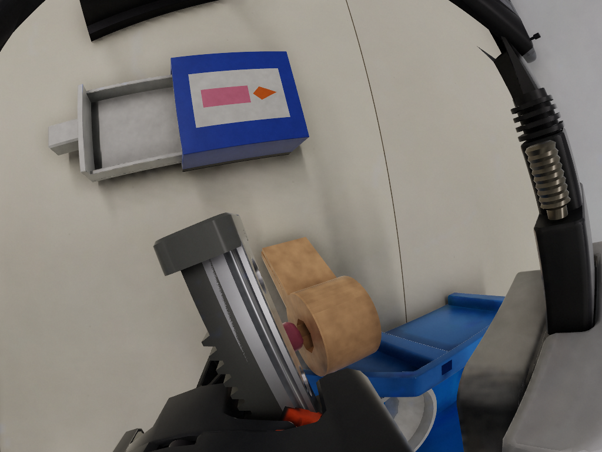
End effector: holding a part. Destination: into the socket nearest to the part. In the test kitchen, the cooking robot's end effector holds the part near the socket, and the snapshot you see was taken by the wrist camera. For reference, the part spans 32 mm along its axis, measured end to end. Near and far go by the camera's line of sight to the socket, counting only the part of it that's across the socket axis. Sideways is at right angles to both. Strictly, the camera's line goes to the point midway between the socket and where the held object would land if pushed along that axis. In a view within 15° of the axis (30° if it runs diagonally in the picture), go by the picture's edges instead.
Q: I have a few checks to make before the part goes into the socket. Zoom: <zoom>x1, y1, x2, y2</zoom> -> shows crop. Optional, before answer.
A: <zoom>250, 290, 350, 390</zoom>
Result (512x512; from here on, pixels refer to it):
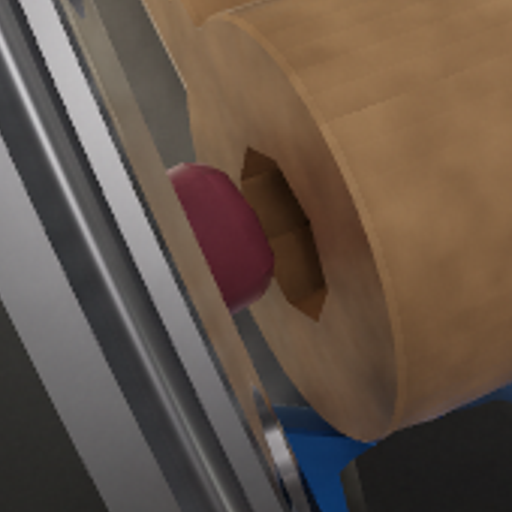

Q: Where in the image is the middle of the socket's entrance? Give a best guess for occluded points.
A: (281, 234)

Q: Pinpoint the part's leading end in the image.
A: (239, 221)

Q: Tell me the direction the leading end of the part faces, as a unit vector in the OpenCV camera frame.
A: [0.83, -0.35, 0.44]

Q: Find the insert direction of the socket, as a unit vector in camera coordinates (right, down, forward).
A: [0.90, -0.22, 0.39]

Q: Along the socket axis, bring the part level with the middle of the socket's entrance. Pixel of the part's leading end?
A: (266, 210)

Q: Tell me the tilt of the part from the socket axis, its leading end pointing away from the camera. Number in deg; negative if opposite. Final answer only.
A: 0

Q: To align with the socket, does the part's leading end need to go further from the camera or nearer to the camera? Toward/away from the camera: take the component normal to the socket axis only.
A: Nearer

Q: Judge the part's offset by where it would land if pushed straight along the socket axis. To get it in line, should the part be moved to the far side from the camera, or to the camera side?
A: To the camera side, 1.7 mm.

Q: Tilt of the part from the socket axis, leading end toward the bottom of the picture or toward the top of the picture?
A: Up

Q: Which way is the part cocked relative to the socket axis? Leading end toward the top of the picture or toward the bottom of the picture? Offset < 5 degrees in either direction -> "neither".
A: Up

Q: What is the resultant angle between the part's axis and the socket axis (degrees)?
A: 9 degrees
